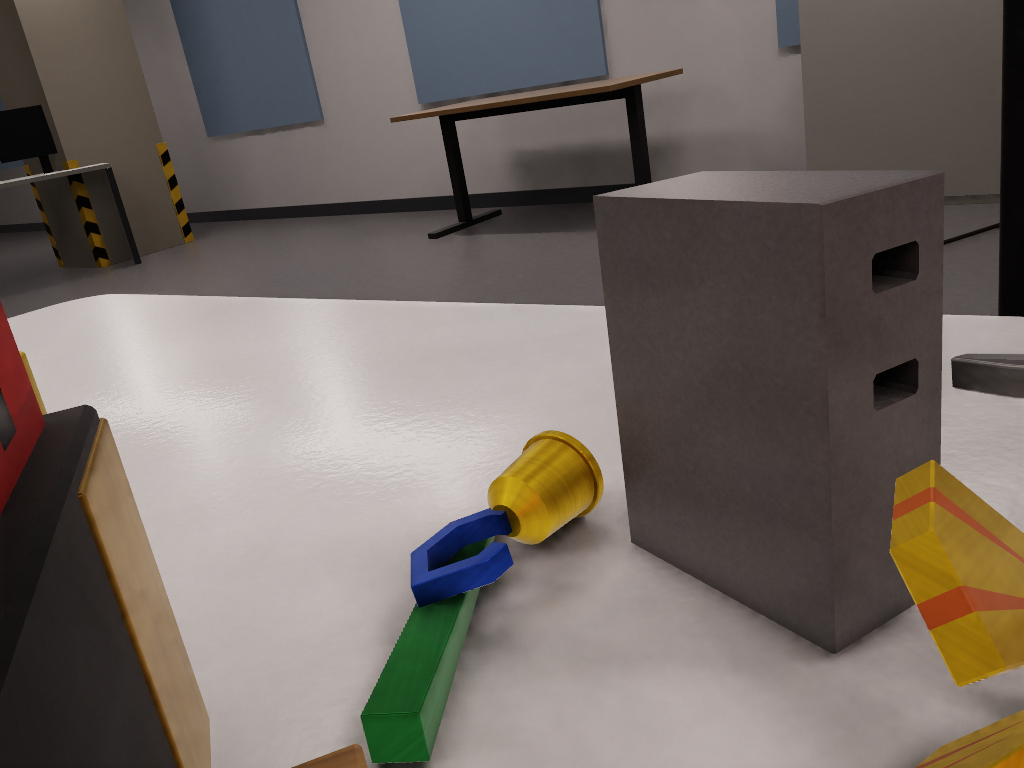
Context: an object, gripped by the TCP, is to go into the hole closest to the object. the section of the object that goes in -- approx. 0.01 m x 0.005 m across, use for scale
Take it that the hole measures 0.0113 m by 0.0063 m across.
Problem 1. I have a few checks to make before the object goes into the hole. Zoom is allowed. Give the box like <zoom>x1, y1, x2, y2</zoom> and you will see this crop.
<zoom>800, 260, 1000, 460</zoom>
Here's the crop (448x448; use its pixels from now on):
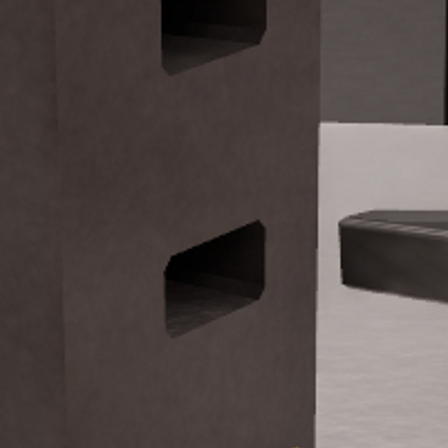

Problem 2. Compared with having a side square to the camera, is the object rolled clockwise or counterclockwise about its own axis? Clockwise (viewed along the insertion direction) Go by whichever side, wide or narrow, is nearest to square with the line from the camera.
counterclockwise
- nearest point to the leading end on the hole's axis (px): [322, 302]
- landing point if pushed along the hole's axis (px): [245, 227]

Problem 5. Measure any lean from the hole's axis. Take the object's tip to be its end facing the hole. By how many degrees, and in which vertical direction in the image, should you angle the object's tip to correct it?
6° up

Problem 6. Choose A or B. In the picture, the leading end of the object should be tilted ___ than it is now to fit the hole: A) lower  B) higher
B
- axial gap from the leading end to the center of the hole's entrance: 8.2 mm
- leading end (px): [352, 248]

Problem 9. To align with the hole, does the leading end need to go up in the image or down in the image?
down

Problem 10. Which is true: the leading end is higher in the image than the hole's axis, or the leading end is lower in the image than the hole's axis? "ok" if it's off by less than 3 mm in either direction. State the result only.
higher

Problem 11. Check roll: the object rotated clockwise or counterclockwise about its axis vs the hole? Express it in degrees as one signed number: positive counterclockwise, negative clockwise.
-6

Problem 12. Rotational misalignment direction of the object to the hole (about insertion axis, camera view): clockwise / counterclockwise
clockwise
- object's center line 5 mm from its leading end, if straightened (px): [423, 262]
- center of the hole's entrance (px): [215, 278]

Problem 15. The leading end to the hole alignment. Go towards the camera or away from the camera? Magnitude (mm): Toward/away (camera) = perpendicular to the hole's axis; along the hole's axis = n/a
1.9 mm towards
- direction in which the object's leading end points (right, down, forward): [-0.44, -0.07, 0.89]

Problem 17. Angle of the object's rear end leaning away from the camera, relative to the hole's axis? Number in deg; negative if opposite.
-6

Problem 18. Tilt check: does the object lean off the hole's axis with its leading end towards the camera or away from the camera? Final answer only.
away
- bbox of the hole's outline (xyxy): [164, 216, 265, 342]
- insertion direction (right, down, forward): [-0.52, -0.20, 0.83]
